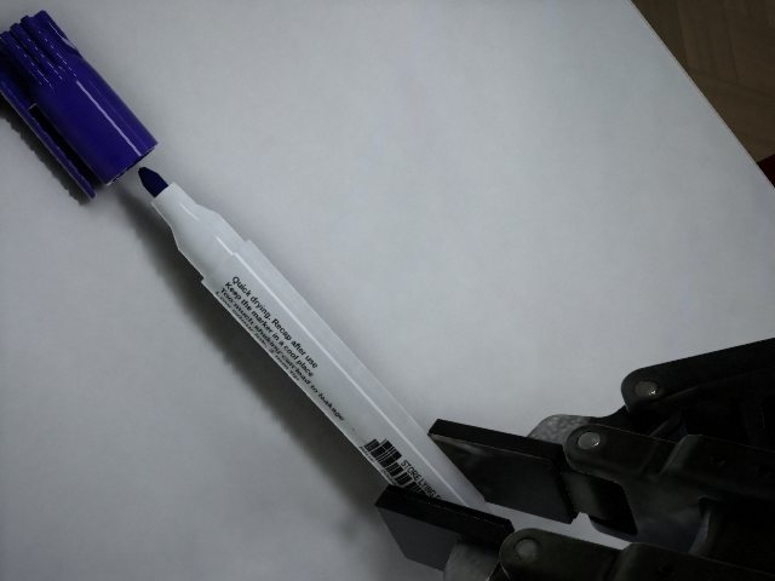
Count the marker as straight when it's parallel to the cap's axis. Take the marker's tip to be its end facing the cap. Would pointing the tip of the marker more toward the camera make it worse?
No
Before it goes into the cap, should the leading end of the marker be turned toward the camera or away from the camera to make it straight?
toward
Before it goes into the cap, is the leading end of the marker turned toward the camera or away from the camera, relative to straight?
away
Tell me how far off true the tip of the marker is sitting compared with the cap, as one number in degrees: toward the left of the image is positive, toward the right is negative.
2°
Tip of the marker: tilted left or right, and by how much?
Left by 2°
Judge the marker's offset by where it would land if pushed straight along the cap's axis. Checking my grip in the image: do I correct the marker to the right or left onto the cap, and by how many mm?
Left, 0.8 mm
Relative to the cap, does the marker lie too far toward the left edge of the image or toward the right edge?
It lies too far toward the right edge.
